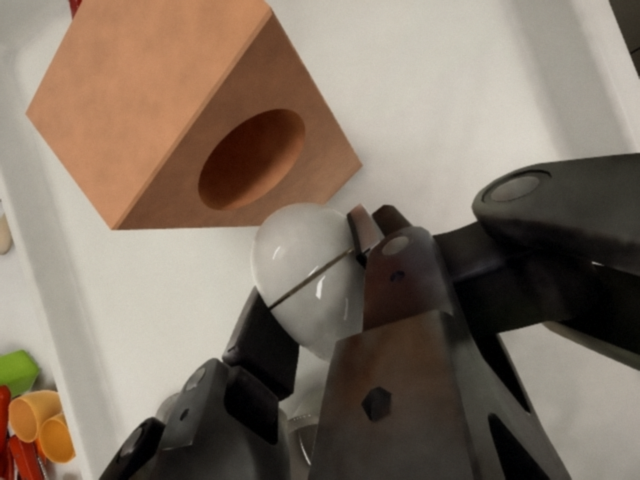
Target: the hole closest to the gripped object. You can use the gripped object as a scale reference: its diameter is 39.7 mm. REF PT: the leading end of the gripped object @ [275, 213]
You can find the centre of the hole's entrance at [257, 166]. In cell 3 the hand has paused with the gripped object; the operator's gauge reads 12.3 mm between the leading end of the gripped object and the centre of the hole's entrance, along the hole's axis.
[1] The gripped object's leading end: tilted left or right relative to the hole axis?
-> Right
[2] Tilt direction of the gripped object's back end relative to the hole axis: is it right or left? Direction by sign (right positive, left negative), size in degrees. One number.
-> -6
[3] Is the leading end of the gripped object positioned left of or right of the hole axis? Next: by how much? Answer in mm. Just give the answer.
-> Left, 6.1 mm
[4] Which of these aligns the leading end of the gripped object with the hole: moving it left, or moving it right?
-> Right
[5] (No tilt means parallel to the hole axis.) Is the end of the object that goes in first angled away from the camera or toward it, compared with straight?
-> toward
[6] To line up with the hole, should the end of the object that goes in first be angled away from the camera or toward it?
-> away
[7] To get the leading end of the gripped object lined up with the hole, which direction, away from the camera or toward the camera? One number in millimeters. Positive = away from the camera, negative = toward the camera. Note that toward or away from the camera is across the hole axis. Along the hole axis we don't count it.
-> -10.3
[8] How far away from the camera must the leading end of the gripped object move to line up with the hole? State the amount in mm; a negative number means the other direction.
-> -10.3
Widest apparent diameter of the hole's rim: 130 px
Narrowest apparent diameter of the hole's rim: 70 px
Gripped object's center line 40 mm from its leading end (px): [343, 308]
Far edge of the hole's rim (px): [273, 187]
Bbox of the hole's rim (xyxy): [198, 109, 305, 210]
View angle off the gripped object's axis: 74 degrees
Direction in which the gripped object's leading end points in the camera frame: [-0.59, -0.80, 0.10]
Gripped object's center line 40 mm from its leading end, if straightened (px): [352, 301]
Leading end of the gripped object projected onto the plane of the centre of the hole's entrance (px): [253, 189]
